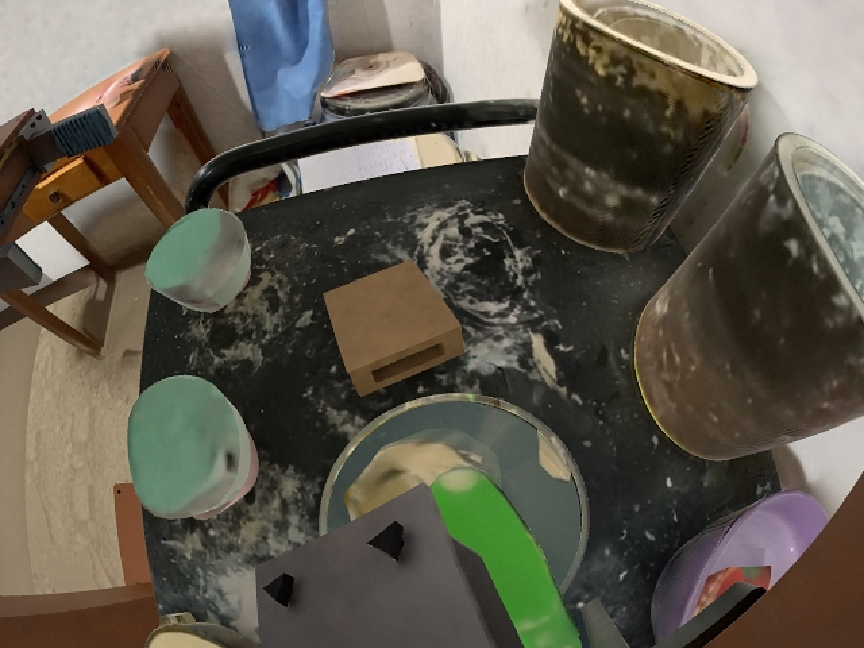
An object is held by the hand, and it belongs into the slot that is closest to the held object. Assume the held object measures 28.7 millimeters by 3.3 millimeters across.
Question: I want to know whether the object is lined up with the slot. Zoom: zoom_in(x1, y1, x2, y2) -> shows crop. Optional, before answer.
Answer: zoom_in(230, 178, 700, 648)
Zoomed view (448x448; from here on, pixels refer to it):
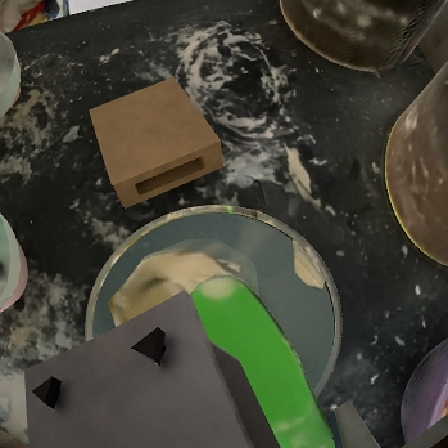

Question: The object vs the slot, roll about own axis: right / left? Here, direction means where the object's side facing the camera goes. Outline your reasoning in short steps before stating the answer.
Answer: Across its leading end, its midline runs from (193, 284) to (224, 272)
Matched to the slot, that would run from (193, 285) to (224, 270)
So it's rolled about 15° right
=> right

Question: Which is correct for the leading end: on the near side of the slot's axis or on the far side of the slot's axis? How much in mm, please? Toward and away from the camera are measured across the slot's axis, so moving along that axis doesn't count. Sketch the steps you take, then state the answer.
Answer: Leading end at (209, 278), slot at (170, 176)
Gap along the axis ≈ 53.6 mm
Pushed straight in, it lands at (161, 180)
Its miss has a component of 0.0 px to the far side
Scale that way ≈ 1.52 px/mm
Offset = 0.0 / 1.52 = 0.0 mm
=> 0.0 mm

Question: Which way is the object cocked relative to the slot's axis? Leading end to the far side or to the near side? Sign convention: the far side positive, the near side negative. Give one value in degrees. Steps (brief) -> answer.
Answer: If it were straight, the object would be seen about 64° from end-on
It's seen about 73° from end-on
Its back end leans 73 - 64 = 9° to the far side, so its leading end points to the near side
=> -9

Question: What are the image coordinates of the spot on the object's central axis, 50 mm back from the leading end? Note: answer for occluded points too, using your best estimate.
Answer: (277, 400)

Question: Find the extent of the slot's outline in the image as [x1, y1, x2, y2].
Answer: [134, 155, 205, 195]

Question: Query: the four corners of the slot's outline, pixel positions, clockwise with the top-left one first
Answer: (134, 184), (203, 155), (205, 167), (139, 195)

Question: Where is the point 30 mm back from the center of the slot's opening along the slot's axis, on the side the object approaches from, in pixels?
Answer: (196, 224)

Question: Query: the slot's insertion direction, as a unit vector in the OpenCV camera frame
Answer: [-0.38, -0.58, 0.73]

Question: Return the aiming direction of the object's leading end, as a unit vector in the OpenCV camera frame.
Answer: [-0.42, -0.67, 0.61]

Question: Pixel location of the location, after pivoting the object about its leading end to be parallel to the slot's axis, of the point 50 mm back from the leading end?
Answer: (275, 401)
